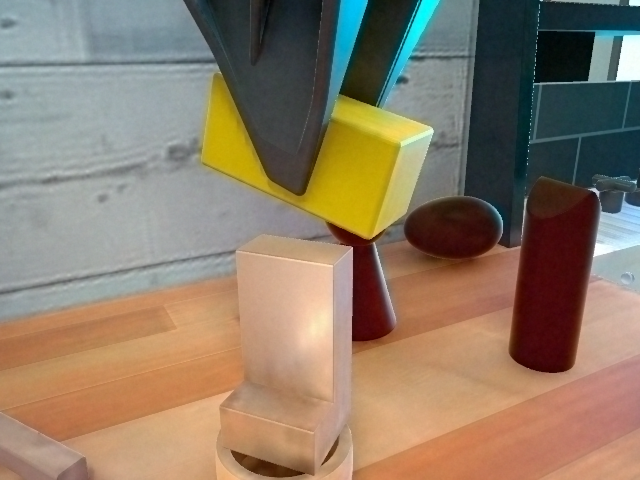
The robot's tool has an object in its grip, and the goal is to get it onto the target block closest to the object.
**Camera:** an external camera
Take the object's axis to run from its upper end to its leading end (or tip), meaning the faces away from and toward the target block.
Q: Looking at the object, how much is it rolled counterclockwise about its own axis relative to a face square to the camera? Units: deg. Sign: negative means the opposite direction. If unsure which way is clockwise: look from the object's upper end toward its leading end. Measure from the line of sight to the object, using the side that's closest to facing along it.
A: -26

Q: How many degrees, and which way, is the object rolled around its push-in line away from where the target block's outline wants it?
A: 6° clockwise.

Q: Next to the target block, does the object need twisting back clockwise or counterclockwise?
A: counterclockwise

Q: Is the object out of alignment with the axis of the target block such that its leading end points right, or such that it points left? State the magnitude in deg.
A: left, 13°

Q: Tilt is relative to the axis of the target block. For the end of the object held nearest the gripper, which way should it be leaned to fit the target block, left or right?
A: left

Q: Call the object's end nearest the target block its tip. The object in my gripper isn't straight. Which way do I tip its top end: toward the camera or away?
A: Away from the camera.

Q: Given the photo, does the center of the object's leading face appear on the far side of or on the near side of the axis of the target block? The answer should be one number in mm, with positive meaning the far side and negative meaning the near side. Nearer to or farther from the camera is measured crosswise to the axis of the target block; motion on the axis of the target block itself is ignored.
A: 21.0

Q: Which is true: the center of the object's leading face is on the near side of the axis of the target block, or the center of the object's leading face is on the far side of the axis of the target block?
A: far side
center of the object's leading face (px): (303,189)
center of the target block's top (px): (293,248)
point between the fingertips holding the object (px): (309,176)
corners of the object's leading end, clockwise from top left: (198,163), (253,148), (406,214), (369,242)
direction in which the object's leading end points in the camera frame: [-0.23, 0.87, 0.44]
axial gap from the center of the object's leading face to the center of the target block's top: 11.5 mm
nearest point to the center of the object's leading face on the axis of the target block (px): (292,208)
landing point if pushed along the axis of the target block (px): (304,224)
